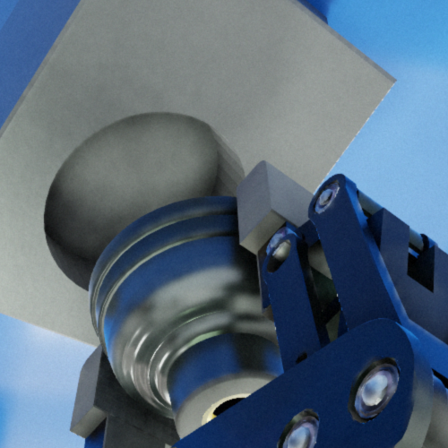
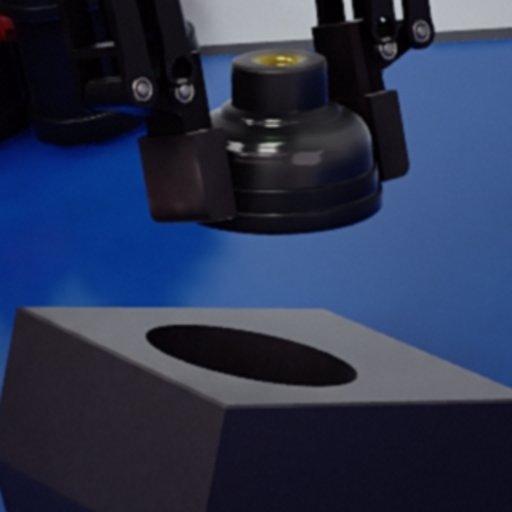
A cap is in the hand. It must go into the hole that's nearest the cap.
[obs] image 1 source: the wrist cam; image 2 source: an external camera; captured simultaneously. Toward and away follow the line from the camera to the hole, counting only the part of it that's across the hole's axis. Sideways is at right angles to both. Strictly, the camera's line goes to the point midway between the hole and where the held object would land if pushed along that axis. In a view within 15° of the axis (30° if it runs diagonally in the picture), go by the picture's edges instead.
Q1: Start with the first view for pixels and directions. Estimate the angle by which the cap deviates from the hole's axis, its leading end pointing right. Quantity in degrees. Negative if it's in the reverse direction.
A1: 13

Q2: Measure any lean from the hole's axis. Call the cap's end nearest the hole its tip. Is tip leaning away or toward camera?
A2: toward

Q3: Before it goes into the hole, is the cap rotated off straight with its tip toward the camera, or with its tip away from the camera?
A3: It's rotated with its tip toward the camera.

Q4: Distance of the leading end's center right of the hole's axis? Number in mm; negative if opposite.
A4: 0.5
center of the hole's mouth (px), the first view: (149, 211)
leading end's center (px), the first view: (202, 285)
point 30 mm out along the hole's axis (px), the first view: (199, 285)
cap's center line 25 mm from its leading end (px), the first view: (229, 388)
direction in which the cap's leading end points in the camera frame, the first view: [-0.22, -0.65, 0.73]
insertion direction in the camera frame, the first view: [-0.40, -0.51, 0.77]
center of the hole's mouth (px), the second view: (251, 354)
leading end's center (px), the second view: (281, 207)
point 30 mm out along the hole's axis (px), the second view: (279, 213)
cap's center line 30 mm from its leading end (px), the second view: (278, 64)
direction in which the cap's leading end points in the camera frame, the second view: [0.02, 0.97, 0.26]
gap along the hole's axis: 31.2 mm
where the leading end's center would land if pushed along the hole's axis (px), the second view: (253, 354)
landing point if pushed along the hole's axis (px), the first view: (150, 208)

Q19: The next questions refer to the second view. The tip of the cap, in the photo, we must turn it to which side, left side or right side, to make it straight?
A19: left
